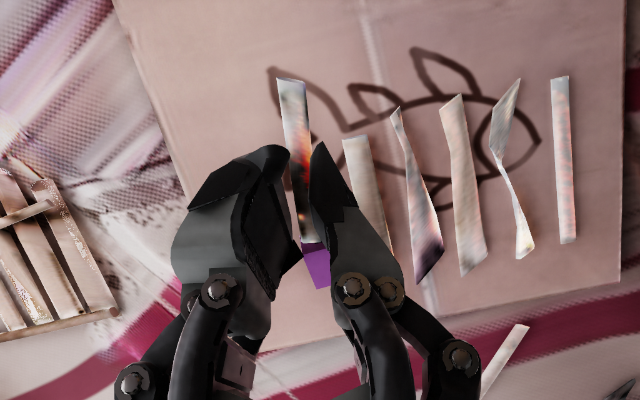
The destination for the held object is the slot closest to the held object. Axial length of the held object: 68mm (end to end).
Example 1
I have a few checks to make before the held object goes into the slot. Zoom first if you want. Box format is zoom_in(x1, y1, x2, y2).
zoom_in(270, 160, 380, 270)
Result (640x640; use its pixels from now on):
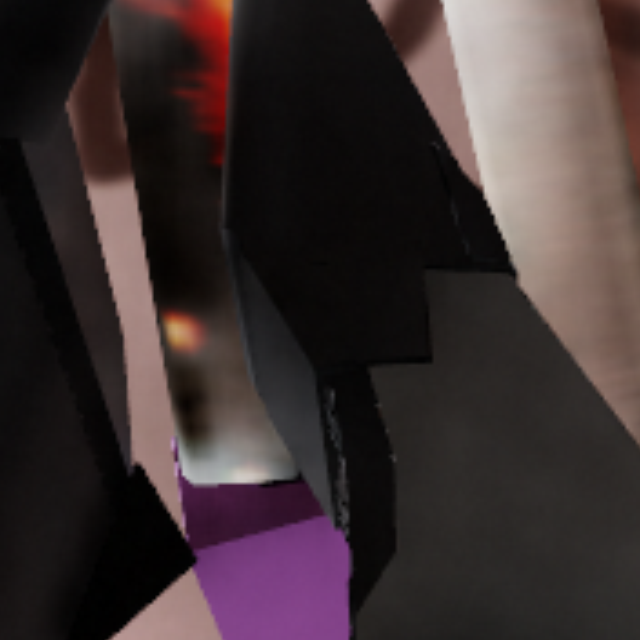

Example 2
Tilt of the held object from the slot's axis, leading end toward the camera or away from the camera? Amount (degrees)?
toward, 3°

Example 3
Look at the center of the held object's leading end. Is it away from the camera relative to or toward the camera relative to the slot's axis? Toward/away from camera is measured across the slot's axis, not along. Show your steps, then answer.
Leading end at [245, 475], slot at [306, 461]
Gap along the axis ≈ 1.8 mm
Pushed straight in, it lands at [251, 492]
Its miss has a component of 9.2 px toward the camera
Scale that way ≈ 10.43 px/mm
Offset = 9.2 / 10.43 = 0.9 mm
=> toward

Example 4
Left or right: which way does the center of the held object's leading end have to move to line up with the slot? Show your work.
Leading end at [245, 475], slot at [306, 461]
Gap along the axis ≈ 1.8 mm
Pushed straight in, it lands at [251, 492]
Its miss has a component of 62.2 px left
Scale that way ≈ 14.46 px/mm
Offset = 62.2 / 14.46 = 4.3 mm
=> right
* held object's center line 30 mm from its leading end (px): [201, 114]
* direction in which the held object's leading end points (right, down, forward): [0.08, 0.80, 0.60]
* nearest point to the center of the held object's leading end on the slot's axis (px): [300, 444]
